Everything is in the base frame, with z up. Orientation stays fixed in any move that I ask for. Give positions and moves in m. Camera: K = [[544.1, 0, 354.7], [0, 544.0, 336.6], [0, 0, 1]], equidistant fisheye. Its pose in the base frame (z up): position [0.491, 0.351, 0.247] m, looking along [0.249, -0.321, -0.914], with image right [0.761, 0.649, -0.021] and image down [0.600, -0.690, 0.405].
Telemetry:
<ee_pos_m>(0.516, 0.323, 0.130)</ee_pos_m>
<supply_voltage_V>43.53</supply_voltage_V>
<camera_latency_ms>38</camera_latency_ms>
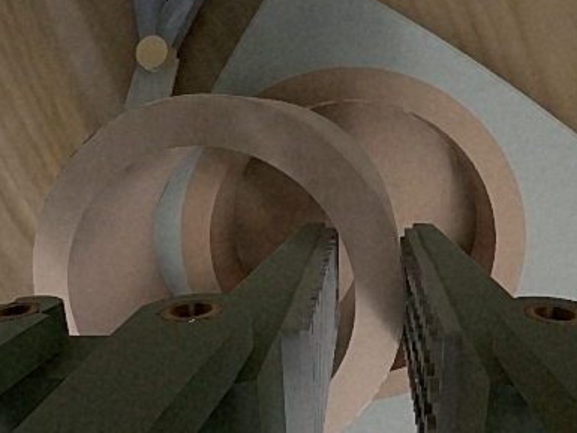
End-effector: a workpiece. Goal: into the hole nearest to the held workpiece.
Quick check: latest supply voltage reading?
43.53 V

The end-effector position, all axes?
(0.516, 0.323, 0.130)

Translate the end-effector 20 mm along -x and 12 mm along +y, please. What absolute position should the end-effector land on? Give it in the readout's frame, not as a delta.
(0.496, 0.335, 0.130)

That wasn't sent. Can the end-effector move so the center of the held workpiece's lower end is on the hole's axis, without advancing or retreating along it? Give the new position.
(0.538, 0.339, 0.130)
